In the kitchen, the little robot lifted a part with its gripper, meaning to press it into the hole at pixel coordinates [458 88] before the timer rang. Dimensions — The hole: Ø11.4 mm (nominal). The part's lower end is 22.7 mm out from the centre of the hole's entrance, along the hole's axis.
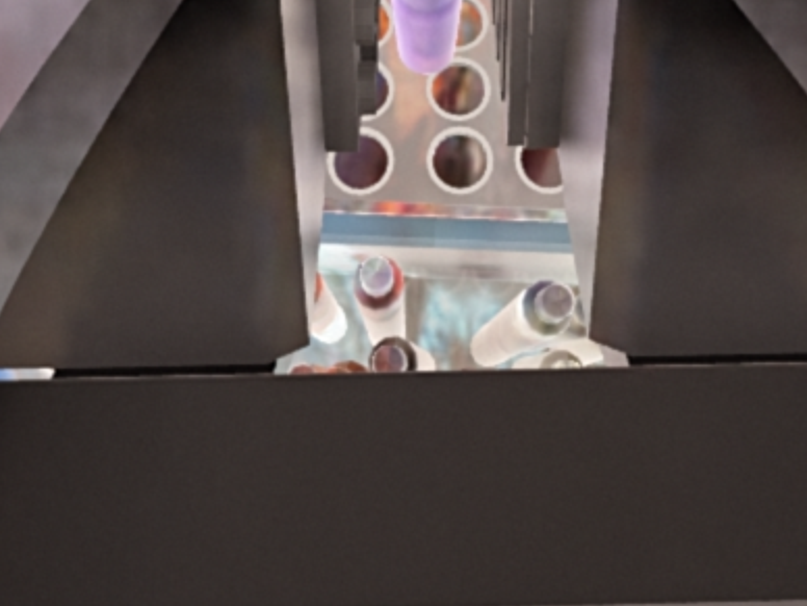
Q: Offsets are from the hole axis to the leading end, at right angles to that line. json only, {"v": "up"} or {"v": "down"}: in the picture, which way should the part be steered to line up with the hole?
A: {"v": "up"}
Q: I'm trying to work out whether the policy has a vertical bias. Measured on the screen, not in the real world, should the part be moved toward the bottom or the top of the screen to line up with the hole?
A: Top
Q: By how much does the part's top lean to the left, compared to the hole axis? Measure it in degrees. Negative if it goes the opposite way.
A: 0
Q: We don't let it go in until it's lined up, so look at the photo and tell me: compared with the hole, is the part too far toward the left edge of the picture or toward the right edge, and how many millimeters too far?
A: Toward the left edge, 7 mm
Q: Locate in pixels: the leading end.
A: (426, 71)
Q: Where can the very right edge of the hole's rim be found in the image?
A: (485, 88)
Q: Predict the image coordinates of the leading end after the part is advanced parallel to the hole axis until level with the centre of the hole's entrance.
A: (426, 101)
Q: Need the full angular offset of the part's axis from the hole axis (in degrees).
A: 0
